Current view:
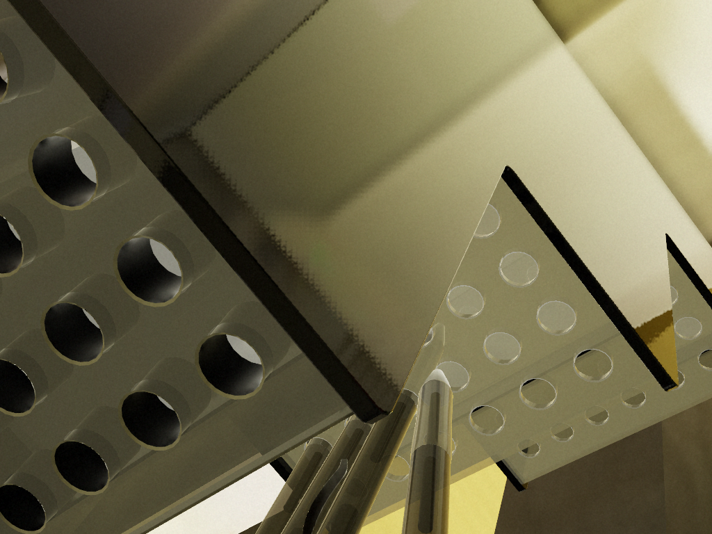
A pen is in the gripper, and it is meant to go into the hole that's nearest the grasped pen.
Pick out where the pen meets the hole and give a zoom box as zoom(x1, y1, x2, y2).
zoom(370, 340, 490, 460)
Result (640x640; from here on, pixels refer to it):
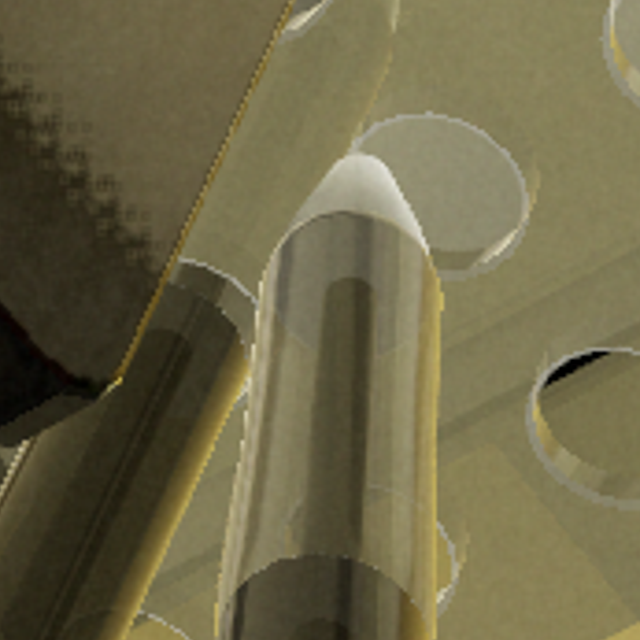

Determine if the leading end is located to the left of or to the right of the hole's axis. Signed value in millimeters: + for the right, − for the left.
-5

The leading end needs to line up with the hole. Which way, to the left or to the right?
right

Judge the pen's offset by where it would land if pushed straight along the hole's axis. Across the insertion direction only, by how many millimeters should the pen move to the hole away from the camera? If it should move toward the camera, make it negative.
+1 mm

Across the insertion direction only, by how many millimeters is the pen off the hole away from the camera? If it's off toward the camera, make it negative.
-1 mm

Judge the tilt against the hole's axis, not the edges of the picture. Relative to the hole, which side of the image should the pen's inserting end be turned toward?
Right

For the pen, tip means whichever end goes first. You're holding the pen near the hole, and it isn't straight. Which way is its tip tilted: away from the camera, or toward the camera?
away

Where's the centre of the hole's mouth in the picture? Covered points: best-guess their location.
[433, 196]

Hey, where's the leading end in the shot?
[360, 174]

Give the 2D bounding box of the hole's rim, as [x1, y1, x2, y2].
[347, 117, 521, 273]

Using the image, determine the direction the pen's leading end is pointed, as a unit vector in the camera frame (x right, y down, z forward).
[0.13, -0.31, 0.94]

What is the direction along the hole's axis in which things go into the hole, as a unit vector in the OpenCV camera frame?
[0.30, -0.38, 0.87]

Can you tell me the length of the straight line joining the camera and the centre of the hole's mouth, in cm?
27.5 cm

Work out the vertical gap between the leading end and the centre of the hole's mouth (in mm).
2 mm

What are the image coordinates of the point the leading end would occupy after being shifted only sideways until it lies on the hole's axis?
[426, 215]

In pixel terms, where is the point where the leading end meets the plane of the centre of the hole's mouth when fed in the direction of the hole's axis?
[368, 156]
